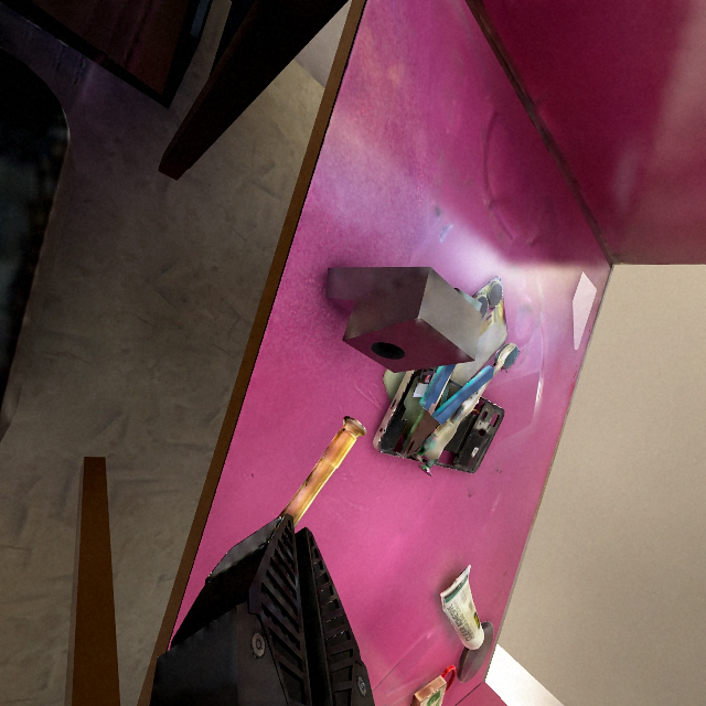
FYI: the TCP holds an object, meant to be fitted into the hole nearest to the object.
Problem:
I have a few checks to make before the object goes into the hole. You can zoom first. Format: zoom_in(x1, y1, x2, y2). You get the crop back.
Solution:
zoom_in(230, 300, 480, 550)
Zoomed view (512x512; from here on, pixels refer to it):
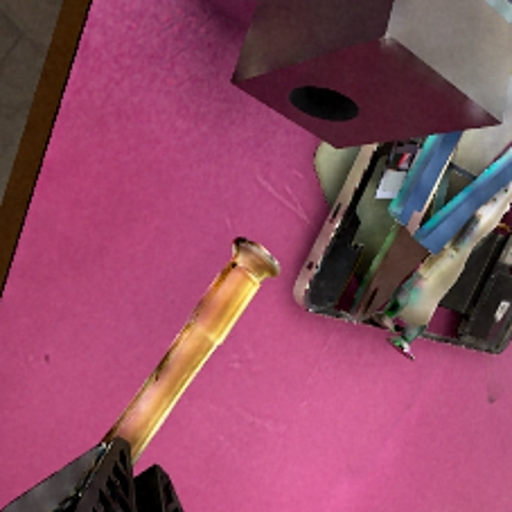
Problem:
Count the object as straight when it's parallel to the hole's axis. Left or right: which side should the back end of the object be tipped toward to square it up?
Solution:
Right
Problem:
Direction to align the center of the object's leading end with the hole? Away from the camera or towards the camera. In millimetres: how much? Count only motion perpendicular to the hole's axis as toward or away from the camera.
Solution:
towards, 11.1 mm
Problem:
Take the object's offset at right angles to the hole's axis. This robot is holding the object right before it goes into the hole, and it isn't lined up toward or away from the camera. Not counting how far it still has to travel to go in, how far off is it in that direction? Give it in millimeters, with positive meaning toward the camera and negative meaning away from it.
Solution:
-11.1 mm
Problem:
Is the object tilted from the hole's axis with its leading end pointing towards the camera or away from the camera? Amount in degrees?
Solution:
away, 6 deg
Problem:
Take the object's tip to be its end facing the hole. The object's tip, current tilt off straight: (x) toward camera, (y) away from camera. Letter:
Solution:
y
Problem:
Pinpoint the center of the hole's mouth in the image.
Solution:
[323, 104]
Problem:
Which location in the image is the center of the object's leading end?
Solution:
[259, 251]
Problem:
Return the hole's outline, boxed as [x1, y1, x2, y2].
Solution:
[288, 86, 359, 121]
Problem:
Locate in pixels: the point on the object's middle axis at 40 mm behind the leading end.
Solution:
[154, 400]
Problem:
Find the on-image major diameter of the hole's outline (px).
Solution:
72 px
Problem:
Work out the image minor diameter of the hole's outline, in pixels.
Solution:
31 px
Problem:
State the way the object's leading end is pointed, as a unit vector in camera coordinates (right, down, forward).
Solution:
[0.56, -0.70, 0.43]
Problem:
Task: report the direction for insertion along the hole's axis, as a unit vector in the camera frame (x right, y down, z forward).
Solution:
[0.28, -0.88, 0.39]
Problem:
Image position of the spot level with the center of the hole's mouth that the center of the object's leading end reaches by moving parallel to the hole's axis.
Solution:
[299, 116]
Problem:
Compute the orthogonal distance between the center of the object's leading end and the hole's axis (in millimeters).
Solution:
12.2 mm
